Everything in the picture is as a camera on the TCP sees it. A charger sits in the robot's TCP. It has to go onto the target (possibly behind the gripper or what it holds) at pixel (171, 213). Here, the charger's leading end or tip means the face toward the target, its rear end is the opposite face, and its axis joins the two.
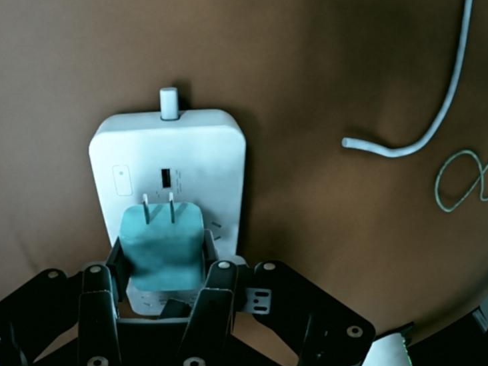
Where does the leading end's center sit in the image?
(164, 230)

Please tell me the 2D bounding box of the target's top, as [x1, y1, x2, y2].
[85, 126, 247, 272]

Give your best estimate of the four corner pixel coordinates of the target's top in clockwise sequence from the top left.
(85, 135), (247, 126), (235, 265), (119, 272)

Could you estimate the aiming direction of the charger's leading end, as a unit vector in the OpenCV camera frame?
[-0.05, -0.47, 0.88]

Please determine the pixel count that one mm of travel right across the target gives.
1.6

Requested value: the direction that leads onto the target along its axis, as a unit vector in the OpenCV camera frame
[-0.06, -0.47, 0.88]

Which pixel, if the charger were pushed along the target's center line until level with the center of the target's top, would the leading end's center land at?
(164, 218)

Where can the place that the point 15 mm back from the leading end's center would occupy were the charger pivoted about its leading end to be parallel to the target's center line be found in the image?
(164, 249)

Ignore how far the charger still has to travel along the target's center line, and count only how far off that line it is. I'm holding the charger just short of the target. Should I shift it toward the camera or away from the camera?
I should shift it toward the camera.

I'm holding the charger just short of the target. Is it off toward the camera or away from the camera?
It's off away from the camera.

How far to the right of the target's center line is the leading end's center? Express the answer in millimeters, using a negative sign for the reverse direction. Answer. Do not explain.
-4
